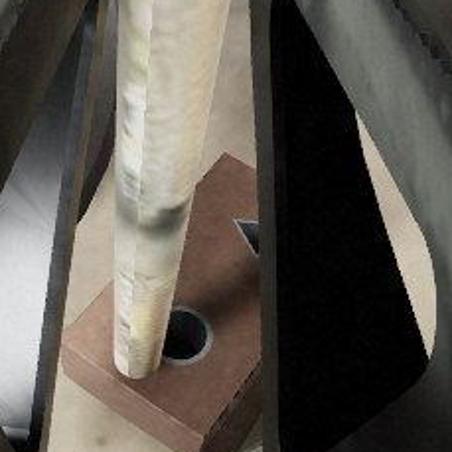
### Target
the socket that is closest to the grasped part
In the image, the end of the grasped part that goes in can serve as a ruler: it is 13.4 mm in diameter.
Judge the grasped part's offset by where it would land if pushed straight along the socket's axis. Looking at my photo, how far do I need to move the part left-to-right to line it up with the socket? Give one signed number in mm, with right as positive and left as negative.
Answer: +11 mm

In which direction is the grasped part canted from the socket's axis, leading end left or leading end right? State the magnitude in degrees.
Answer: Left, 1 degree

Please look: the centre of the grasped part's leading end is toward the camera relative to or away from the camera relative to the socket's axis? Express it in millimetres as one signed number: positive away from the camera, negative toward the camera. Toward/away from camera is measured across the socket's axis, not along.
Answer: -10

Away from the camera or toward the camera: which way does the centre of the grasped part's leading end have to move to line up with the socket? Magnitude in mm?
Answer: Away, 10 mm

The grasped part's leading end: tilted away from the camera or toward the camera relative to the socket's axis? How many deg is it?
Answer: Away, 5 degrees

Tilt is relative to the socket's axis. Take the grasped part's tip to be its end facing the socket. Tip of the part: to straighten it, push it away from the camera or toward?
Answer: Toward
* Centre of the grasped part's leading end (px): (137, 357)
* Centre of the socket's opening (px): (179, 334)
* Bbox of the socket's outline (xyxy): [151, 310, 206, 359]
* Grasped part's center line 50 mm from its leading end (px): (144, 299)
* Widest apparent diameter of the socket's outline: 56 px
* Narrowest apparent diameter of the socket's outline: 48 px
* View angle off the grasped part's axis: 16 degrees
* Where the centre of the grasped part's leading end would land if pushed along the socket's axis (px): (137, 358)
